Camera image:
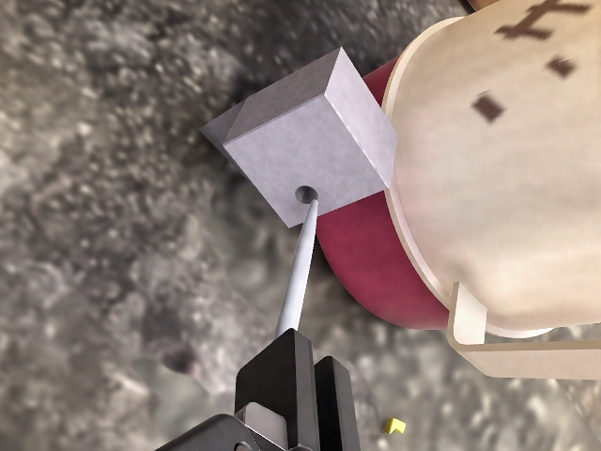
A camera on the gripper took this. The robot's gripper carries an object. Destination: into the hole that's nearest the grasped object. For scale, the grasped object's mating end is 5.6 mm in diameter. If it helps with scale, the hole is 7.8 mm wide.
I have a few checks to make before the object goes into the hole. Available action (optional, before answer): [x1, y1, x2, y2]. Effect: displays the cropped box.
[260, 160, 360, 260]
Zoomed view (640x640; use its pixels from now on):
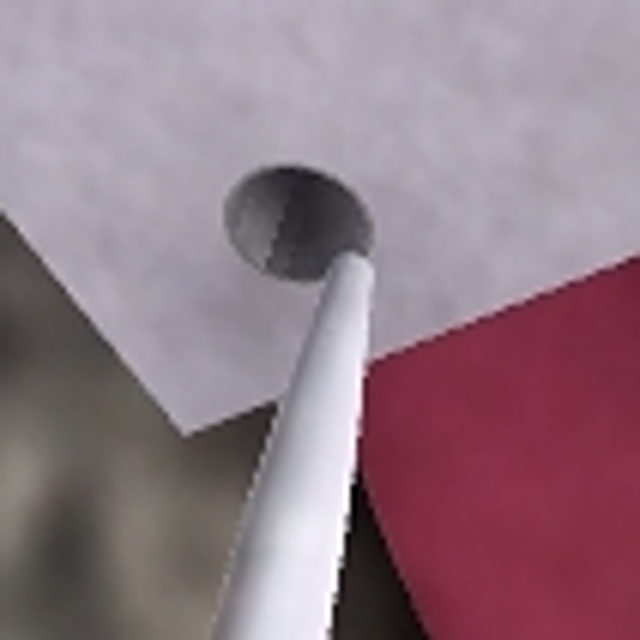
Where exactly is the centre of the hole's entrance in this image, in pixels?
[297, 224]
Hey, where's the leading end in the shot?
[351, 270]
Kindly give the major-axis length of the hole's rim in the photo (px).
141 px
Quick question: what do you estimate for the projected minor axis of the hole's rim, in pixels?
108 px
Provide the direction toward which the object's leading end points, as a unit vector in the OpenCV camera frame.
[0.15, -0.64, 0.75]
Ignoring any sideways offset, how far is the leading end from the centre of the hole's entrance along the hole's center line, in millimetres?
2.9 mm
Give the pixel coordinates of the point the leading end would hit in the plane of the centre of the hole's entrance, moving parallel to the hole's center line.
[360, 239]
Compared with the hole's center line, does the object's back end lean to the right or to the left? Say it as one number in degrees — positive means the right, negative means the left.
2.6
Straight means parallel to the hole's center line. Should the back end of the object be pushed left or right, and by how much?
Left, 2.6°
